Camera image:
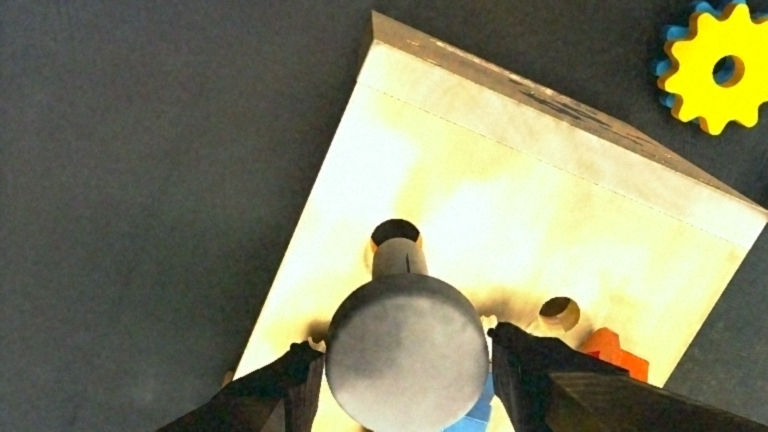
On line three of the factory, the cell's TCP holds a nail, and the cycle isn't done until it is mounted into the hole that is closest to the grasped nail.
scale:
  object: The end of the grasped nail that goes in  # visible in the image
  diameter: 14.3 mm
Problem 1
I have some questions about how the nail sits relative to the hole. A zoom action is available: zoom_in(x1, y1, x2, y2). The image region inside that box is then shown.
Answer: zoom_in(310, 130, 500, 320)
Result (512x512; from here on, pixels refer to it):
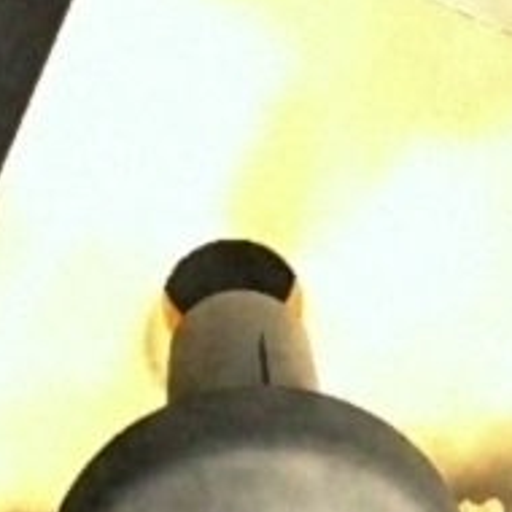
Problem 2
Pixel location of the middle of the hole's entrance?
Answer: [232, 306]
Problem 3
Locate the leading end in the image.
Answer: [239, 355]
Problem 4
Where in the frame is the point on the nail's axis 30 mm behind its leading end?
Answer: [250, 492]
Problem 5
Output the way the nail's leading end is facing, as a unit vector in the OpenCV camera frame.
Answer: [-0.01, -0.32, 0.95]
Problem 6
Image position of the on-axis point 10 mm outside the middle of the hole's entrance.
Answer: [235, 341]
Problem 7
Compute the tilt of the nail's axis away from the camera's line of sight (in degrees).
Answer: 22°
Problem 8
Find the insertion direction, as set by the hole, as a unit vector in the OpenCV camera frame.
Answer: [-0.02, -0.33, 0.94]
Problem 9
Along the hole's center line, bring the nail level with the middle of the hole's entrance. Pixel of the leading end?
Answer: [233, 285]
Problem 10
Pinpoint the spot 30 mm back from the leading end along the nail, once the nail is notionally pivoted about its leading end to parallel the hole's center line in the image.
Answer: [253, 493]
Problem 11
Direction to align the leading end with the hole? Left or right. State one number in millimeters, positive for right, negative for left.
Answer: -0.3
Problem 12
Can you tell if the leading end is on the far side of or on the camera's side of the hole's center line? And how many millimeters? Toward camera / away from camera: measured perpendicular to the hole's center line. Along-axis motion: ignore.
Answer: camera's side, 2.3 mm
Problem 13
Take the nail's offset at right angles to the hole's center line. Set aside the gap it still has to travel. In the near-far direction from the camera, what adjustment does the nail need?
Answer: Move it farther from the camera.
